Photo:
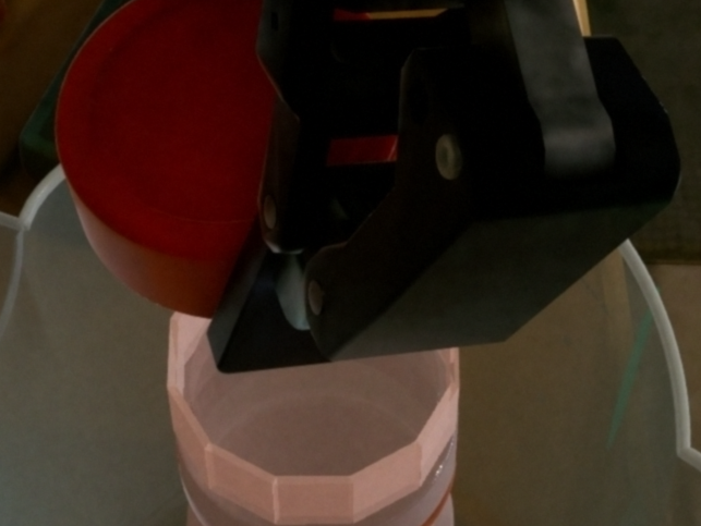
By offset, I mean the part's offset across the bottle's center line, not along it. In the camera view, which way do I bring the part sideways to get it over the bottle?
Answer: To the right
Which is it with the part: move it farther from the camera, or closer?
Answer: Move it closer to the camera, 20.4 mm.
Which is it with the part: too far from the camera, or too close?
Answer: Too far from the camera, 20.4 mm.
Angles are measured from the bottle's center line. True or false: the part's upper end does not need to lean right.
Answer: false
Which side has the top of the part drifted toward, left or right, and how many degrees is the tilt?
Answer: Left, 5°
